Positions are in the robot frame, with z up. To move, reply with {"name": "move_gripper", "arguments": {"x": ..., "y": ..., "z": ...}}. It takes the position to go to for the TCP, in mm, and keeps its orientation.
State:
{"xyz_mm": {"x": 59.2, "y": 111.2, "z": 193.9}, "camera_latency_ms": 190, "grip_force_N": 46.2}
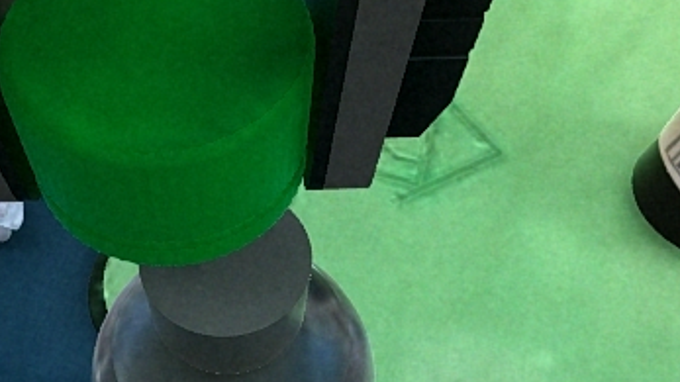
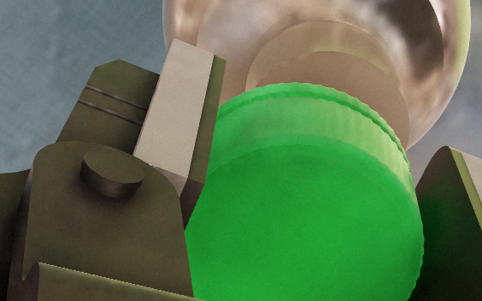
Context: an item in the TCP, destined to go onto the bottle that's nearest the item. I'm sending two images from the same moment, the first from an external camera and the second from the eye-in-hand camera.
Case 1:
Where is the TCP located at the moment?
{"x": 59.2, "y": 111.2, "z": 193.9}

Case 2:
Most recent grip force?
46.2 N

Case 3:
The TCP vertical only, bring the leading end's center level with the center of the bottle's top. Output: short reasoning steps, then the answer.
Now at {"x": 59.2, "y": 111.2, "z": 193.9}
Move by {"x": 0.0, "y": 0.0, "z": -23.5}
x: 59.2 + 0.0 = 59.2
y: 111.2 + 0.0 = 111.2
z: 193.9 - 23.5 = 170.4
=> {"name": "move_gripper", "arguments": {"x": 59.2, "y": 111.2, "z": 170.4}}
